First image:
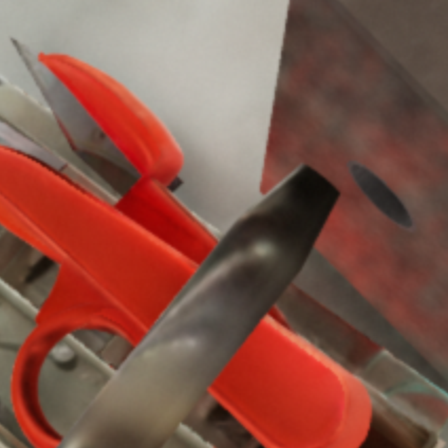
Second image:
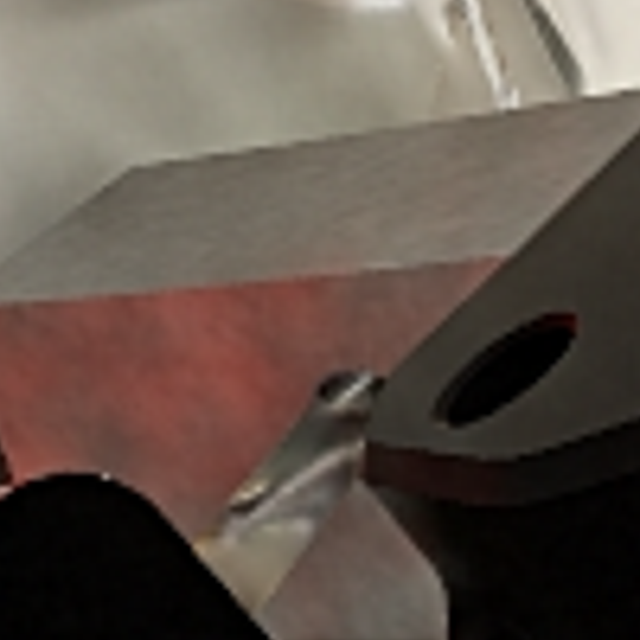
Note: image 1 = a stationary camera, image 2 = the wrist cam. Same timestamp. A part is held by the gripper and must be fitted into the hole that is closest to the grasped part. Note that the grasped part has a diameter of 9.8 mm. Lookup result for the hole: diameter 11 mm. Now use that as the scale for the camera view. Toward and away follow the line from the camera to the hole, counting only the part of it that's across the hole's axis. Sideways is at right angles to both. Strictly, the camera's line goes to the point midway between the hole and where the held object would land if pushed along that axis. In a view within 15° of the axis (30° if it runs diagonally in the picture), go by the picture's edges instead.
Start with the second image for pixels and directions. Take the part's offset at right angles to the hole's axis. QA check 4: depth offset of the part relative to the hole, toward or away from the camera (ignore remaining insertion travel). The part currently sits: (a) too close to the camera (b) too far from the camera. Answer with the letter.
a

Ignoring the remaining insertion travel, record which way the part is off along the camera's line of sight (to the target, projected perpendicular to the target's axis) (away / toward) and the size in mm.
Toward, 10 mm

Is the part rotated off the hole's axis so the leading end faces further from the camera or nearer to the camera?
nearer

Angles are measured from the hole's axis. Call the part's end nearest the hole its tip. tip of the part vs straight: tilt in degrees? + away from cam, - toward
-9°
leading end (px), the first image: [321, 179]
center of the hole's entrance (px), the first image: [381, 196]
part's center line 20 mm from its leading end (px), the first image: [219, 307]
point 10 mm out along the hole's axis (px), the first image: [327, 249]
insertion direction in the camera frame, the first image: [0.70, -0.70, 0.15]
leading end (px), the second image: [373, 389]
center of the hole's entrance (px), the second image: [354, 412]
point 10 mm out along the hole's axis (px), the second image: [320, 452]
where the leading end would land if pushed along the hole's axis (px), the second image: [392, 366]
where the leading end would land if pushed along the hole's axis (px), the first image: [354, 146]

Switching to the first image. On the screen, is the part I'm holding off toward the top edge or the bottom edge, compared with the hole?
top

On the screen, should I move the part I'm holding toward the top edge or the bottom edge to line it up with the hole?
bottom
